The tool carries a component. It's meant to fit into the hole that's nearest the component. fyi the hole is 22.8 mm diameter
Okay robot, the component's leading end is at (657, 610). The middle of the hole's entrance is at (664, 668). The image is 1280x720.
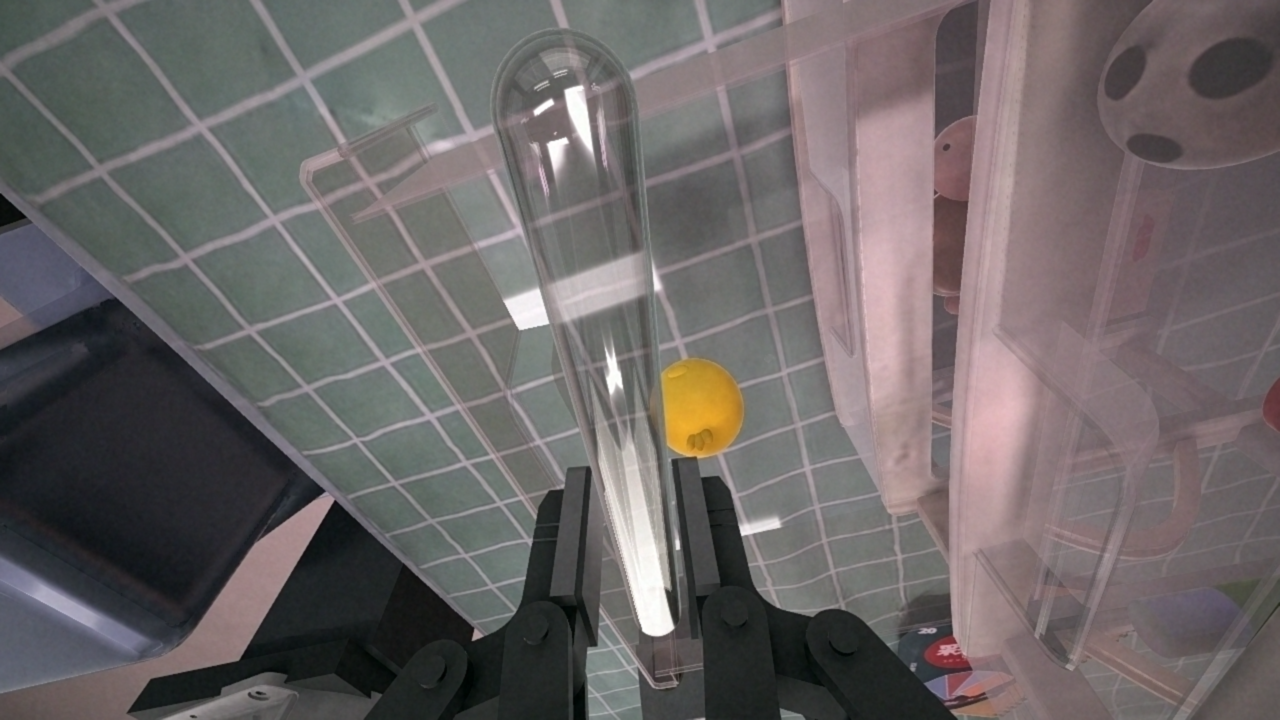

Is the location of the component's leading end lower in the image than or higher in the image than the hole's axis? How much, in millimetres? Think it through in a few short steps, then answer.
Leading end at (657, 610), hole at (664, 668)
Gap along the axis ≈ 179.9 mm
Pushed straight in, it lands at (668, 689)
Its miss has a component of 20.1 px down in the image
Scale that way ≈ 1.74 px/mm
Offset = 20.1 / 1.74 = 11.6 mm
Final answer: Lower, 11.6 mm
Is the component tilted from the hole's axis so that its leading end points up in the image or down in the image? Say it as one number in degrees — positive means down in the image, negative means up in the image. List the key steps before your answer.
Leading end at (657, 610)
50 mm back along its center line: (647, 557)
If it were straight, that would be at (650, 565)
The difference has a component of 7.8 px up in the image
At about 3.14 px/mm, that's 7.8 / 3.14 = 2.5 mm
Its tail end leans asin(2.5 / 50) = 3° that way, so its leading end points down in the image
Final answer: 3
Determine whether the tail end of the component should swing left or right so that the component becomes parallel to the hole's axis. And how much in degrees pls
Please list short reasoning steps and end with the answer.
Leading end at (657, 610)
50 mm back along its center line: (647, 557)
If it were straight, that would be at (650, 565)
The difference has a component of 3.2 px left
At about 3.09 px/mm, that's 3.2 / 3.09 = 1.0 mm
Its tail end leans asin(1.0 / 50) = 1° that way, so its leading end points right
Final answer: Right, 1°
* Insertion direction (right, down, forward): [0.07, 0.66, 0.75]
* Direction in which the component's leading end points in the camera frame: [0.09, 0.70, 0.71]
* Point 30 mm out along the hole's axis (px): (663, 659)
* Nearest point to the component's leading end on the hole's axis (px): (651, 580)
